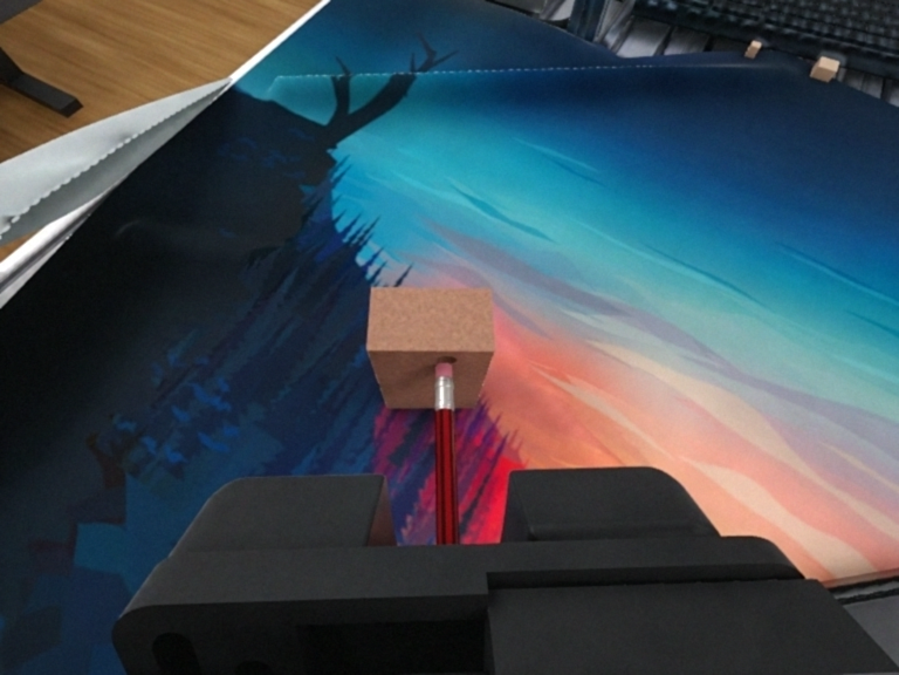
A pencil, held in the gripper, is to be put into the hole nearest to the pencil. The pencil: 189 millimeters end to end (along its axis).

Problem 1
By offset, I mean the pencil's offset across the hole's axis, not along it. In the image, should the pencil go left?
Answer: No
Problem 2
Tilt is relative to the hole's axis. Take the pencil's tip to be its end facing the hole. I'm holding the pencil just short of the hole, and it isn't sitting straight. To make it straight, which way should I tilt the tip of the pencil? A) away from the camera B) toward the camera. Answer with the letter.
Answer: B
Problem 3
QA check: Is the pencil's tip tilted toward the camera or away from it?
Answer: The tip is tilted 7.0° away from the camera.
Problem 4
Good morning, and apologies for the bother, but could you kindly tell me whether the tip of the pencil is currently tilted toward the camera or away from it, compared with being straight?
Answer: Away
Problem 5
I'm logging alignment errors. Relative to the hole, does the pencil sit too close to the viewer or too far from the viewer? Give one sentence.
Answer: It sits too far from the viewer.
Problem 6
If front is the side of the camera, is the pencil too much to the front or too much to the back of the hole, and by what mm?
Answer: Too much to the back, 4.8 mm.
